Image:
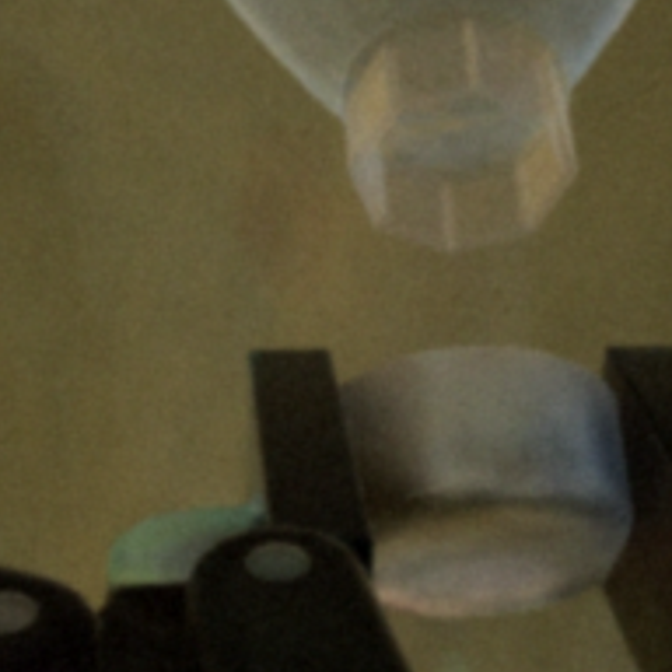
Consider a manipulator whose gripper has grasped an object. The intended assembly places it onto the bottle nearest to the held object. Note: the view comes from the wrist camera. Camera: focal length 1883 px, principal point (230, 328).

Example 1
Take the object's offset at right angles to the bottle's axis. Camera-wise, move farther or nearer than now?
Nearer
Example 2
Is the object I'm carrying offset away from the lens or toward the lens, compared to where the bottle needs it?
It's offset away from the lens.
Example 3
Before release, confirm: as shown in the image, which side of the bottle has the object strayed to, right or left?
Left
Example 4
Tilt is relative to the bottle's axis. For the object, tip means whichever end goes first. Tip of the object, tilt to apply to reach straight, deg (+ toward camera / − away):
-12.6°
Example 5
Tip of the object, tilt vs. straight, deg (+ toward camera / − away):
12.6°
